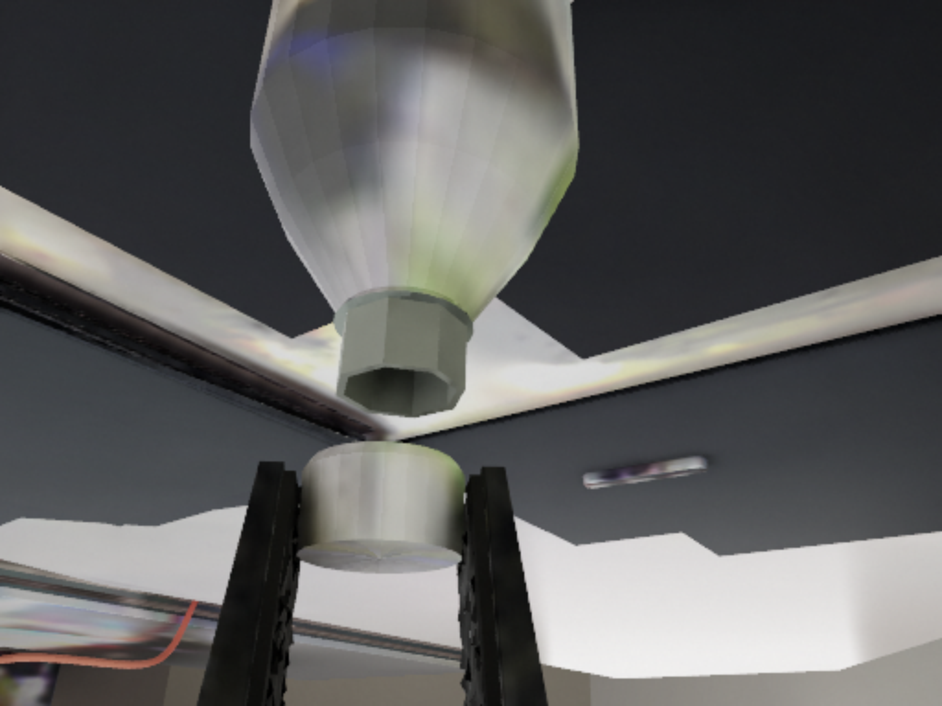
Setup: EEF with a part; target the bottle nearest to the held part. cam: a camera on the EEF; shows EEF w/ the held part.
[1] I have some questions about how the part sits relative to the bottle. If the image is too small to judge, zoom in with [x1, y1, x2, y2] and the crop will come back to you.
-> [190, 290, 520, 620]
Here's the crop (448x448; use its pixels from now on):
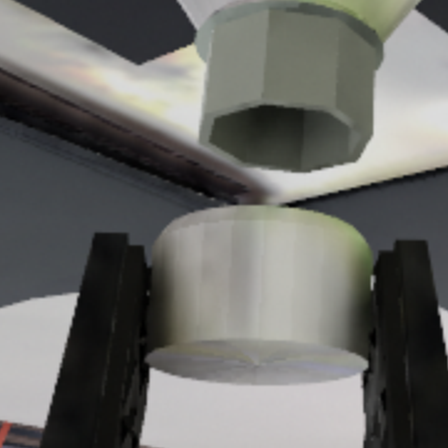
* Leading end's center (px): [264, 238]
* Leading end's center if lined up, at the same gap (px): [279, 219]
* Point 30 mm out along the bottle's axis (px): [269, 370]
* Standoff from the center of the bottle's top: 11.1 mm
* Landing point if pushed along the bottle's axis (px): [270, 161]
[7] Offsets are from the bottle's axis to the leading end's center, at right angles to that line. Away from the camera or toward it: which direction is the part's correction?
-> Toward the camera.
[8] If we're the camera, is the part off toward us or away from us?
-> away from us
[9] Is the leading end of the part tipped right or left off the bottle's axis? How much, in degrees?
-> Left, 1.1 degrees
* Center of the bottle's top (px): [285, 138]
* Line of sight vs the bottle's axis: 65.6 degrees
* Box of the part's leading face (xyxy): [157, 202, 368, 269]
